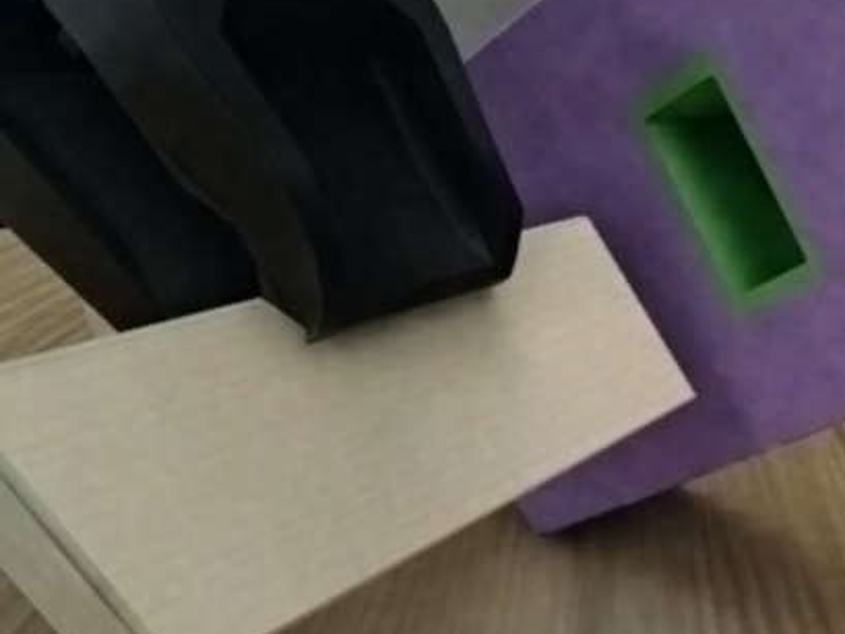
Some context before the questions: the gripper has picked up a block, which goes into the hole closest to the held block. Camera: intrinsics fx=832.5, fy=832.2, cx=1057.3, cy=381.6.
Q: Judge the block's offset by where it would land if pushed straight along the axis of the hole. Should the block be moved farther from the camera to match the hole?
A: No

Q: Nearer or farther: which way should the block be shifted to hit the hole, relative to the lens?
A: Nearer

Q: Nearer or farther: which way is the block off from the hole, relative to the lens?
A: Farther

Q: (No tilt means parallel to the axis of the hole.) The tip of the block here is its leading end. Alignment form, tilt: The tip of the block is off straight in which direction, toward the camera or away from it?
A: The tip is off straight by 2° toward the camera.

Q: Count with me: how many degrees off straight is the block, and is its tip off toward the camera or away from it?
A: 2 degrees, toward the camera.

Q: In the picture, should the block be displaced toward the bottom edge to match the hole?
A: No

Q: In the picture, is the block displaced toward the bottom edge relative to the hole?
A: Yes

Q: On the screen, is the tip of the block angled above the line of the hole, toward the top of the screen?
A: Yes

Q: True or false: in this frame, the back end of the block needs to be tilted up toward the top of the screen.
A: True

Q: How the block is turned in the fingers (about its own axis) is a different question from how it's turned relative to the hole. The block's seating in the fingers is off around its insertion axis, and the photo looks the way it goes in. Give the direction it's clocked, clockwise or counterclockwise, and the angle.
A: clockwise, 2°

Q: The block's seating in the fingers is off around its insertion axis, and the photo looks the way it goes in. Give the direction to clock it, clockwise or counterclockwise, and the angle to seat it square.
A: counterclockwise, 2°
